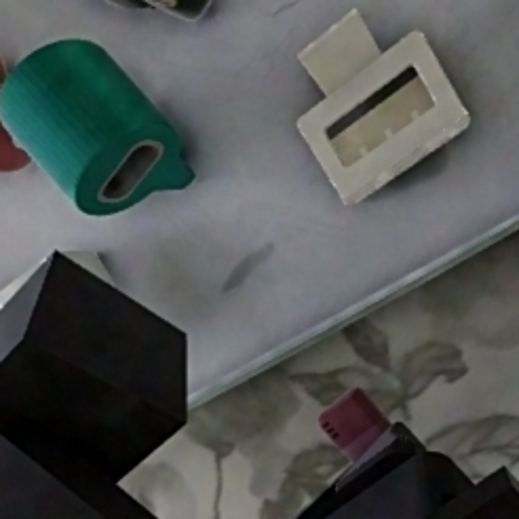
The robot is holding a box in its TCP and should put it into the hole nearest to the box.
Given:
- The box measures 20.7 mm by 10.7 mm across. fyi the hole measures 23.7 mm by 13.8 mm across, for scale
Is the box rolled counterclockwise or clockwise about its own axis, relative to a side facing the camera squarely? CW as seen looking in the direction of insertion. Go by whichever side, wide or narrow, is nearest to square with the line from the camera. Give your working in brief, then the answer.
Across its leading end, its midline runs from (316, 417) to (355, 386)
Square to the camera, that would run from (315, 419) to (355, 384)
So it's rolled about 22° counterclockwise
Final answer: Counterclockwise
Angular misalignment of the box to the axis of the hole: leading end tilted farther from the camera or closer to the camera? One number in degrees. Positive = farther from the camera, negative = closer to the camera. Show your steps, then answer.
If it were straight, the box would be seen about 92° from end-on
It's seen about 98° from end-on
Its back end leans 98 - 92 = 6° farther from the camera, so its leading end points closer to the camera
Final answer: -6
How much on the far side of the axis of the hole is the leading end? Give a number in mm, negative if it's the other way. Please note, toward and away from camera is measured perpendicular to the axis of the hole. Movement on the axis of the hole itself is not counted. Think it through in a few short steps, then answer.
Leading end at (335, 401), hole at (131, 172)
Gap along the axis ≈ 103.1 mm
Pushed straight in, it lands at (141, 185)
Its miss has a component of 16.7 px farther from the camera
Scale that way ≈ 1.48 px/mm
Offset = 16.7 / 1.48 = 11.3 mm
Final answer: 11.3
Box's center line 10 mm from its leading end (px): (353, 422)
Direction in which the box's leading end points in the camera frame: [-0.65, -0.75, -0.11]
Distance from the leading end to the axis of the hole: 11.3 mm
